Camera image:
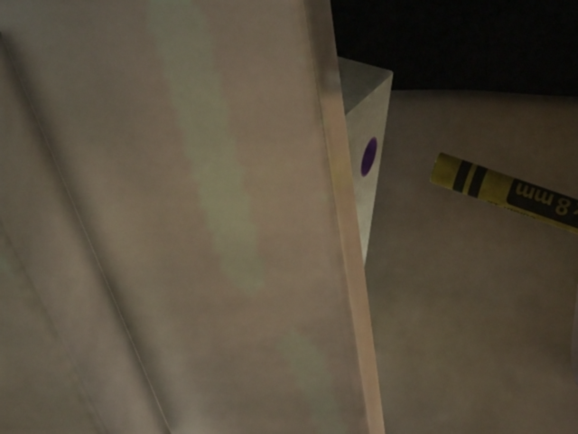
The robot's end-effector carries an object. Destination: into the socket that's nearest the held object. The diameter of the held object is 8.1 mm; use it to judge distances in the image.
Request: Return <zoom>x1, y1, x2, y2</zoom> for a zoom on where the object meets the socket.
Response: <zoom>300, 20, 560, 280</zoom>
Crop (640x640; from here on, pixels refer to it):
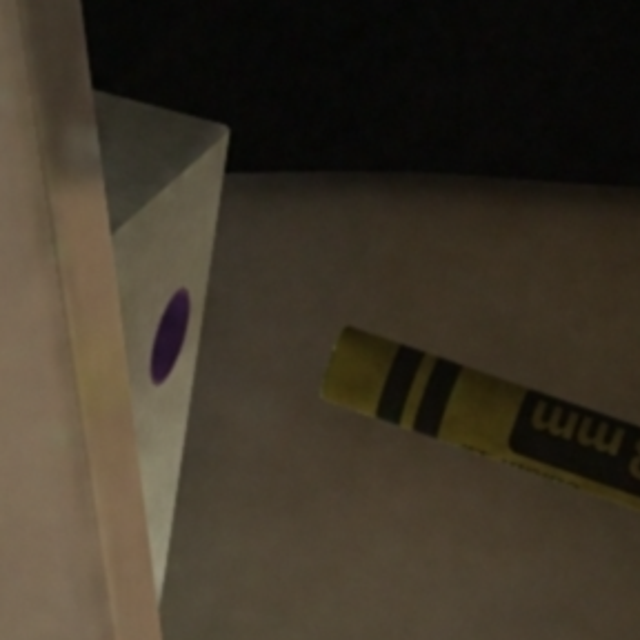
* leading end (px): (332, 361)
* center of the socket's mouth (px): (170, 336)
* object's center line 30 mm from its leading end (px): (612, 459)
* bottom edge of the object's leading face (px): (319, 398)
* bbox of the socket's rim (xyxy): [151, 291, 188, 381]
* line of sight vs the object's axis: 84°
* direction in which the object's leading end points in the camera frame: [-0.92, -0.34, 0.19]
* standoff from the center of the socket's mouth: 17 mm
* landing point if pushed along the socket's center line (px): (181, 317)

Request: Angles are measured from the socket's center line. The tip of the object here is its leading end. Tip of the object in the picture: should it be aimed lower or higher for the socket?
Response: lower

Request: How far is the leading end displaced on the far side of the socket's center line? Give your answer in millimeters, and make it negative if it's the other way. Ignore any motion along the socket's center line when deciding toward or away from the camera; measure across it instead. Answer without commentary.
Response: 2

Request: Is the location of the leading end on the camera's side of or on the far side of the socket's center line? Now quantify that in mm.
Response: far side, 2 mm

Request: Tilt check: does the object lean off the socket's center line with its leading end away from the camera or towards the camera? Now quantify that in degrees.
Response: towards, 8°
